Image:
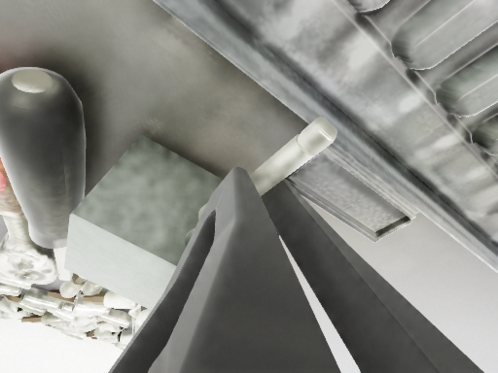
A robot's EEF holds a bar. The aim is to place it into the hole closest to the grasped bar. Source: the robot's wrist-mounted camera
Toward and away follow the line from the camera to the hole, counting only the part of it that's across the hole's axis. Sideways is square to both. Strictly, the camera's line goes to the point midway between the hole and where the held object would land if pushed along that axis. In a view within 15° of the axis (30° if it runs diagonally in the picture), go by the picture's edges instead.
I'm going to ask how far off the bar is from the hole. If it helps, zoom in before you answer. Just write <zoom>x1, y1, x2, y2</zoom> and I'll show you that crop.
<zoom>160, 110, 350, 300</zoom>
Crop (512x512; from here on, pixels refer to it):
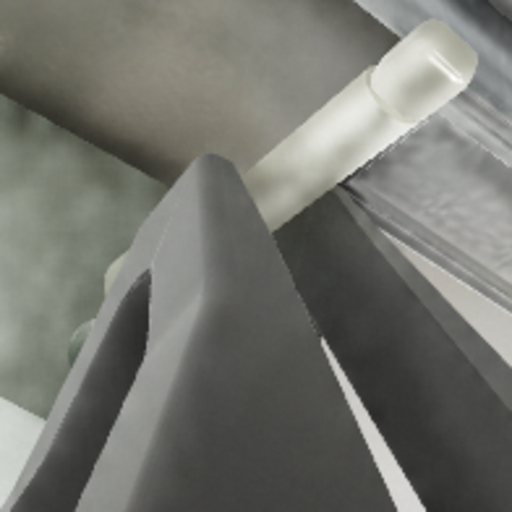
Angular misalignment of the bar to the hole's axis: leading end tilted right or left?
Left
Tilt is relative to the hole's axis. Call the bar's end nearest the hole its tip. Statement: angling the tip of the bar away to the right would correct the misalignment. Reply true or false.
true
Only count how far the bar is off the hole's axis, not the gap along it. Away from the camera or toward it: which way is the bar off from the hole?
away
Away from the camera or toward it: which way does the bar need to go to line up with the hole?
toward
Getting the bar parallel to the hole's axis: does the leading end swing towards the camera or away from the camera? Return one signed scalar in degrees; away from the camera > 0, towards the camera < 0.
-2
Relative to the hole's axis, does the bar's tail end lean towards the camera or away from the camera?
Towards
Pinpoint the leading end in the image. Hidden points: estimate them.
(139,298)
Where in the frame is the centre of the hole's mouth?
(129,365)
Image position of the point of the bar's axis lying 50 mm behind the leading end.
(399,79)
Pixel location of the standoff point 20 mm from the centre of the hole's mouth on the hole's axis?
(192,280)
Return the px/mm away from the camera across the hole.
6.9
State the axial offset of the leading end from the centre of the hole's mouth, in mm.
1.7 mm
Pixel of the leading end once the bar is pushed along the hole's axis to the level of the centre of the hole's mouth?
(134,305)
